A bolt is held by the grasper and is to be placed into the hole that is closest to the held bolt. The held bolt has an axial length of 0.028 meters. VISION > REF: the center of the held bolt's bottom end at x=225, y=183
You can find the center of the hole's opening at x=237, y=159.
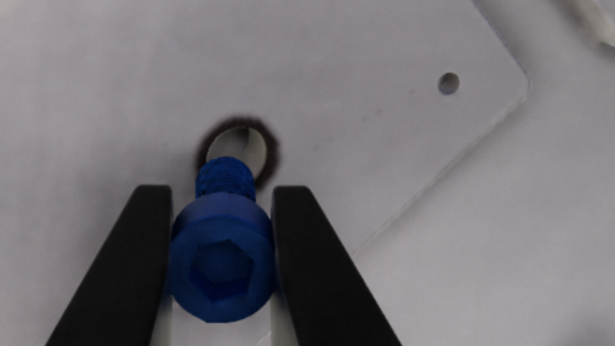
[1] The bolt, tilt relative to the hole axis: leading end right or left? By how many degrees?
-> Right, 15 deg
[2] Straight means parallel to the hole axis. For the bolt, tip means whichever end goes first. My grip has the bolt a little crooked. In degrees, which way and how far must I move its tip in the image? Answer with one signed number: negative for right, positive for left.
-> 15°
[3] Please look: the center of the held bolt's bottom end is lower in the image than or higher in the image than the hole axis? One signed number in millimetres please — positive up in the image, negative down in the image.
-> 0
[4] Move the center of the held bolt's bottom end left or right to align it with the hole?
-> Right
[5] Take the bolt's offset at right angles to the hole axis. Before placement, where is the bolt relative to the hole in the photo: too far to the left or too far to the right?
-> It's too far to the left.
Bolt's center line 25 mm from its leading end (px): x=223, y=259
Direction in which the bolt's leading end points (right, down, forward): [0.02, -0.23, 0.97]
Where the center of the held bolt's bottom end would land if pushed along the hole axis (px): x=210, y=165
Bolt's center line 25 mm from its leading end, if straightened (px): x=282, y=258
